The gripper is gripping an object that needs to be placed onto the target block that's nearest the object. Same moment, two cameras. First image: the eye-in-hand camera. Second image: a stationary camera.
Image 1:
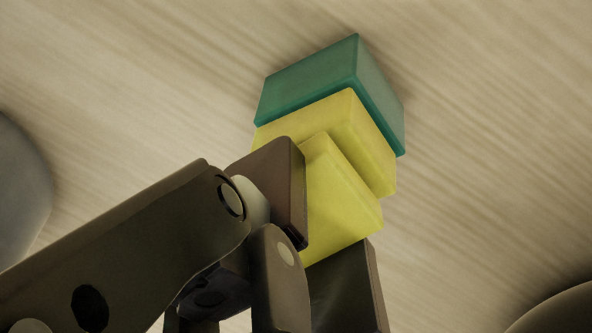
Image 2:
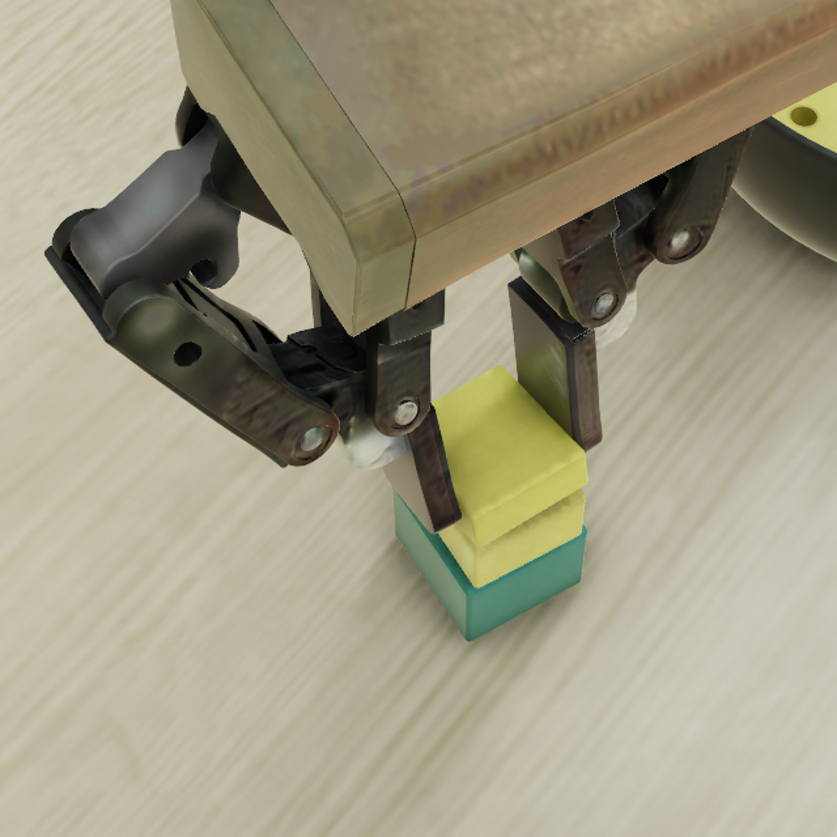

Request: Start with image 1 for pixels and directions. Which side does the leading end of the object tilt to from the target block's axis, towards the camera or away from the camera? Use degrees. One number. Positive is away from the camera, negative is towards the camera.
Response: 8
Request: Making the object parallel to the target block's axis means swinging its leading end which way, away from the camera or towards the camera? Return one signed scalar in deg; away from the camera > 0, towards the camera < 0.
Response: -8
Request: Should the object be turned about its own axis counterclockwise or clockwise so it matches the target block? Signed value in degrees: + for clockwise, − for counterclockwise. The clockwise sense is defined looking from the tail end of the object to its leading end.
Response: 2
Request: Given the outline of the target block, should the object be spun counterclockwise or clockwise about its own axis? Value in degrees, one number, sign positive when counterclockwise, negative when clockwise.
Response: -2
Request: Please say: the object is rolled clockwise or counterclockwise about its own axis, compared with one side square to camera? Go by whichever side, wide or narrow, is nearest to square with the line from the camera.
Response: counterclockwise
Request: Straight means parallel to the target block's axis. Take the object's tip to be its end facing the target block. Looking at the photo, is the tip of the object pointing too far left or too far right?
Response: It's pointing too far left.
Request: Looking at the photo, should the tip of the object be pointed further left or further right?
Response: It should be pointed further right.
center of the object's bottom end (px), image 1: (301, 195)
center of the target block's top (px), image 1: (321, 180)
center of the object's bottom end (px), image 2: (492, 470)
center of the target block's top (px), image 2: (493, 469)
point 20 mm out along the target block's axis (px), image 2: (495, 418)
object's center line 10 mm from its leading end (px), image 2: (487, 440)
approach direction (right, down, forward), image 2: [0.02, 0.55, 0.83]
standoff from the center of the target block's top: 6.8 mm
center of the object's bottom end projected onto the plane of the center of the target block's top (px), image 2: (492, 486)
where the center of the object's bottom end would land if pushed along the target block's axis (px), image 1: (304, 178)
